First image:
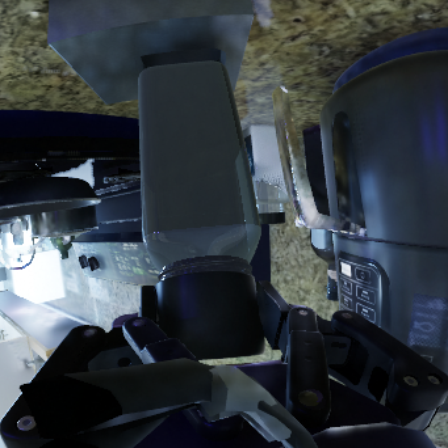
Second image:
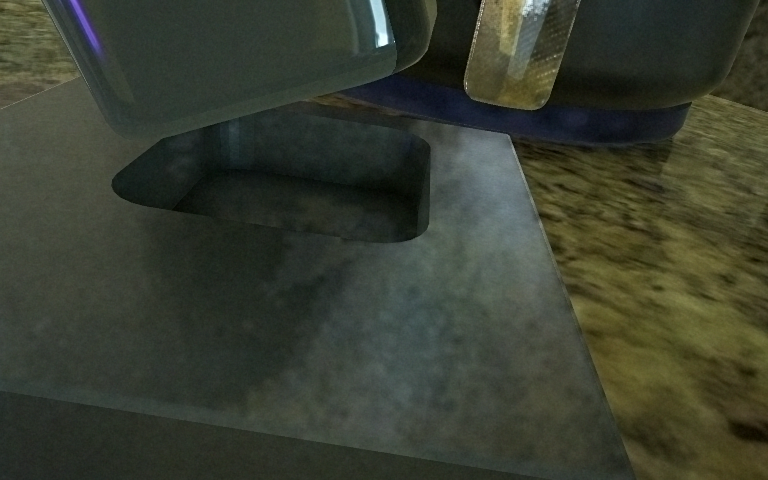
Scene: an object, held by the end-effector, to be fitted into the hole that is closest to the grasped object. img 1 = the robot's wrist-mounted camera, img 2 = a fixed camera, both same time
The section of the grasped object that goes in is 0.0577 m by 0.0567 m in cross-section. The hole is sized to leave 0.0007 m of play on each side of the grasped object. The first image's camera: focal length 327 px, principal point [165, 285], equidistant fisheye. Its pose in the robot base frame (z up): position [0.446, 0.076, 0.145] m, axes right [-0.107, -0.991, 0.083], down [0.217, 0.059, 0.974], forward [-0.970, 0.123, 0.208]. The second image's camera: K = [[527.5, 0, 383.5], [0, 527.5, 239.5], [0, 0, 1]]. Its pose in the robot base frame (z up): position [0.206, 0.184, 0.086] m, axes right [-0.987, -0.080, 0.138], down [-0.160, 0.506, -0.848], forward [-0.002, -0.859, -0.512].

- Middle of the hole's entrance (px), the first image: [182, 69]
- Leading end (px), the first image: [184, 90]
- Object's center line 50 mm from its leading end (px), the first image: [192, 146]
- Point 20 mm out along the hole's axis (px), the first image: [185, 94]
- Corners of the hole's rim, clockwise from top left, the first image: [132, 56], [227, 47], [222, 82], [147, 88]
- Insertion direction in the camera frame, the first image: [-0.08, -0.97, -0.21]
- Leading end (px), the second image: [302, 80]
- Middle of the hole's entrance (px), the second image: [297, 158]
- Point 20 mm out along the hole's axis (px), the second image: [302, 64]
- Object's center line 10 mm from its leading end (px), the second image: [284, 28]
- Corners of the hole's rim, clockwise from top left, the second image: [86, 196], [213, 99], [430, 134], [429, 252]
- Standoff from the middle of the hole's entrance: 16.9 mm
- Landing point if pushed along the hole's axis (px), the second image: [297, 158]
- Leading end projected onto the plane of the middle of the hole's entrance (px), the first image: [182, 69]

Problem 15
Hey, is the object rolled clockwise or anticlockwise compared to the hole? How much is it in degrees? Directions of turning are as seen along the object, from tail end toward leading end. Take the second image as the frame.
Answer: Clockwise, 2°

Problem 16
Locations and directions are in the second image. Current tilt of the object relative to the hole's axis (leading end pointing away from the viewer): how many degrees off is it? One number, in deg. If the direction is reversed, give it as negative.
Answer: -7
